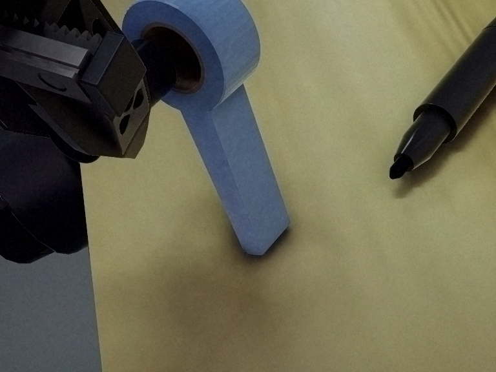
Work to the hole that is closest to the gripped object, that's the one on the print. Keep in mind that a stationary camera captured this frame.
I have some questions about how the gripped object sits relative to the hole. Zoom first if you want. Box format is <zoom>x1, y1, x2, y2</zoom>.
<zoom>80, 0, 220, 140</zoom>
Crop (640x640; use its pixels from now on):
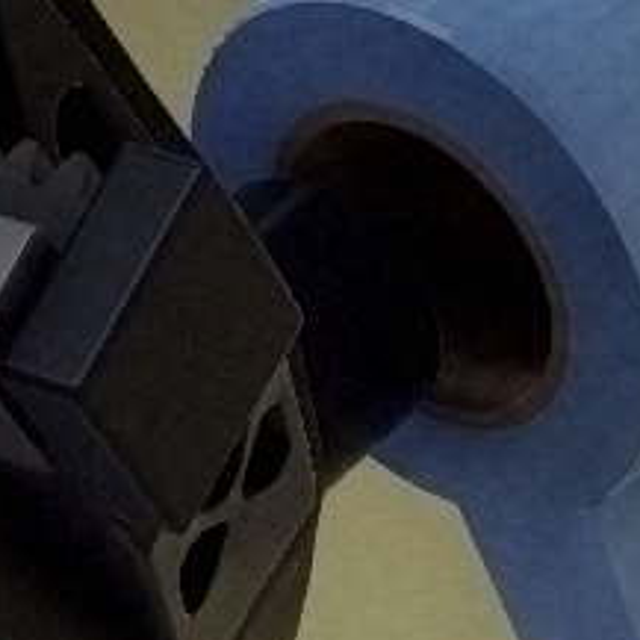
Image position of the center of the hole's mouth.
x=417, y=269
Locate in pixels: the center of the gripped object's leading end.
x=328, y=299
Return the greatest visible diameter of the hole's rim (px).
336
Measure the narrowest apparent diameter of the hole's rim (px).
202
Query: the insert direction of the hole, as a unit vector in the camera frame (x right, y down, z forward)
[0.56, -0.58, 0.59]
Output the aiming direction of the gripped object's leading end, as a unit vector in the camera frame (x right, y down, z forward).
[0.50, -0.58, 0.64]
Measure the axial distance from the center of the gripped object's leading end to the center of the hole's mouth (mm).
2.6
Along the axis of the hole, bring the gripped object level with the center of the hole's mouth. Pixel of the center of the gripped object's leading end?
x=353, y=278
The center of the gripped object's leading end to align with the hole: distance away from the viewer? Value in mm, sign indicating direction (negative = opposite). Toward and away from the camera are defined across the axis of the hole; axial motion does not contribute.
-6.0
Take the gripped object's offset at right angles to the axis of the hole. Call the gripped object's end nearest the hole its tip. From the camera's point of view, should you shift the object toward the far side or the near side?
The near side
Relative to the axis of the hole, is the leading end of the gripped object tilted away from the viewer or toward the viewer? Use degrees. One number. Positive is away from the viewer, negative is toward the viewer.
+5
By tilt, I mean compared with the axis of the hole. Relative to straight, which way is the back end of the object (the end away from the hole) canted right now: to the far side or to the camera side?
Camera side
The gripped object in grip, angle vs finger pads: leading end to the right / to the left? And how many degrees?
Hard to tell from this view: somewhere between 21° left and 11° right. A closer look or another angle would help.
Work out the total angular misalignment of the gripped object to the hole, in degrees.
5
